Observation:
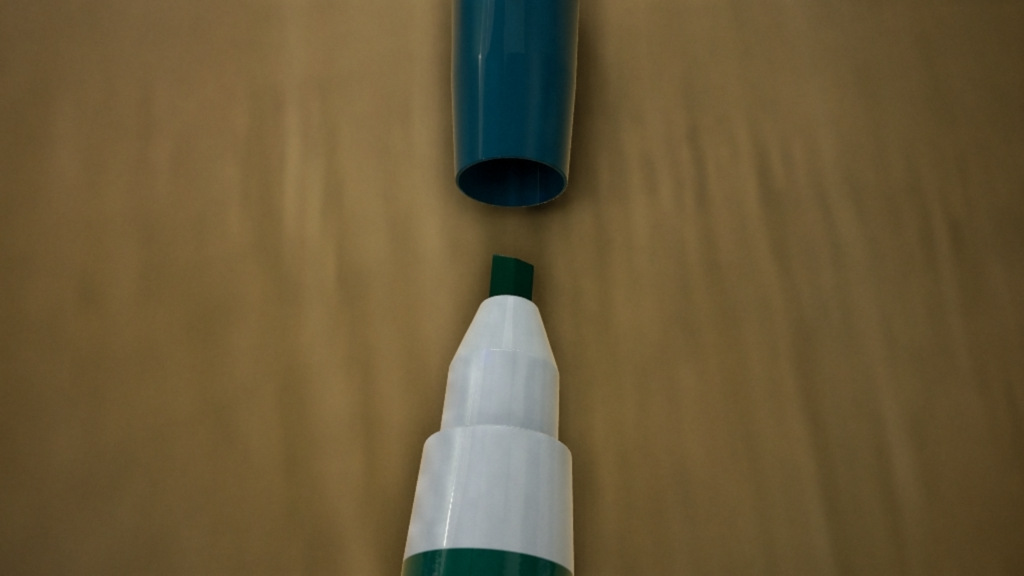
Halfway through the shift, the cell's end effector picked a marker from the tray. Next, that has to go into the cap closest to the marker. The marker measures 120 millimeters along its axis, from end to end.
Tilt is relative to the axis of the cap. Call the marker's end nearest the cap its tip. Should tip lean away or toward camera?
toward
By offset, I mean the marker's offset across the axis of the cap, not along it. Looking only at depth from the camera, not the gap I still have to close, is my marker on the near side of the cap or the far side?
It's on the near side.
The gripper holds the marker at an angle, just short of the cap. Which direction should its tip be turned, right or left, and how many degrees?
Left, 3 degrees
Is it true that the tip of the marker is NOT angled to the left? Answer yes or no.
yes
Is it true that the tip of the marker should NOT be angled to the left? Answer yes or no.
no
